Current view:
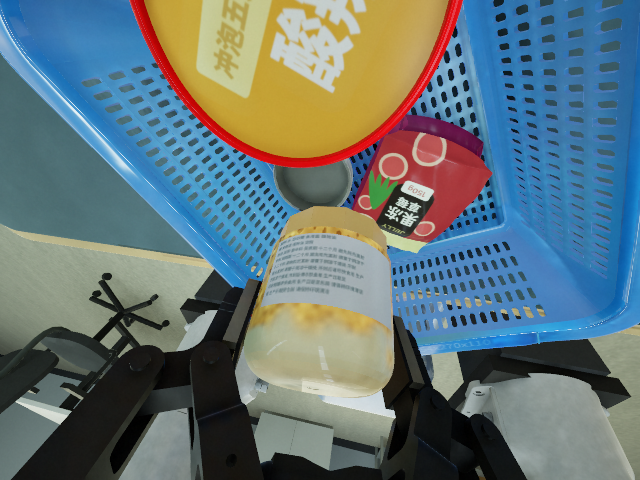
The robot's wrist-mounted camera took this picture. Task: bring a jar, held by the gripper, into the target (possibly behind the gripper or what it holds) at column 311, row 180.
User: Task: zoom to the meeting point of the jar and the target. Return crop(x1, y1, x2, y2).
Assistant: crop(170, 90, 560, 480)
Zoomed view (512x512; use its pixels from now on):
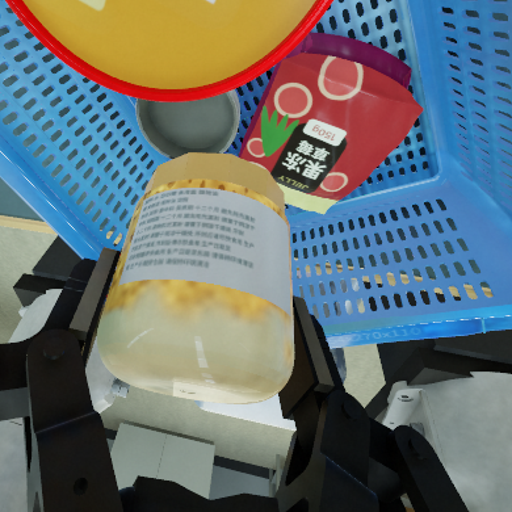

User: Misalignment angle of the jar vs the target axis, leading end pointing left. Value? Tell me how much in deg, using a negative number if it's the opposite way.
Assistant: 7

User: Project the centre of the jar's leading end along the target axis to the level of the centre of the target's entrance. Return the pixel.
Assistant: (233, 125)

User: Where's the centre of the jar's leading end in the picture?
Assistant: (214, 200)

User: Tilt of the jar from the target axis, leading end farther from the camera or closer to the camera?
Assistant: closer

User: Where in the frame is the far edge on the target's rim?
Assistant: (173, 157)

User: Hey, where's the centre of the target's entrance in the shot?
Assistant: (185, 118)

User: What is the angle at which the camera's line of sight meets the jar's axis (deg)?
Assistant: 53°

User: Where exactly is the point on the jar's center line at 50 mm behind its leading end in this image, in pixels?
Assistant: (199, 308)

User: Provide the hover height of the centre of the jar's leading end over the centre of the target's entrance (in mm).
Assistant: 79.7 mm

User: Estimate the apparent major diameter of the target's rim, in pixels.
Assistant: 99 px

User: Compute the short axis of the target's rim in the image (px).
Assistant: 88 px

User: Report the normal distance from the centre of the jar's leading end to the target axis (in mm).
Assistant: 31.6 mm
